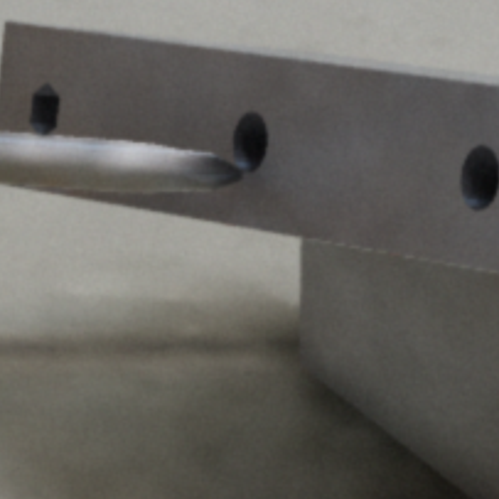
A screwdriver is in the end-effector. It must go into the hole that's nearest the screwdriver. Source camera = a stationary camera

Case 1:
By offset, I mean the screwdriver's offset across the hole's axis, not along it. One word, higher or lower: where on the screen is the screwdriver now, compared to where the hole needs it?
lower

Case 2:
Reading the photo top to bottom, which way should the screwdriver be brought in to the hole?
Toward the top

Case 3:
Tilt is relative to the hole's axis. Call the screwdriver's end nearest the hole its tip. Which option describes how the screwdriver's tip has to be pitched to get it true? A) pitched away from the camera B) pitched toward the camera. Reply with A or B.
A

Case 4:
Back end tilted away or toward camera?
away
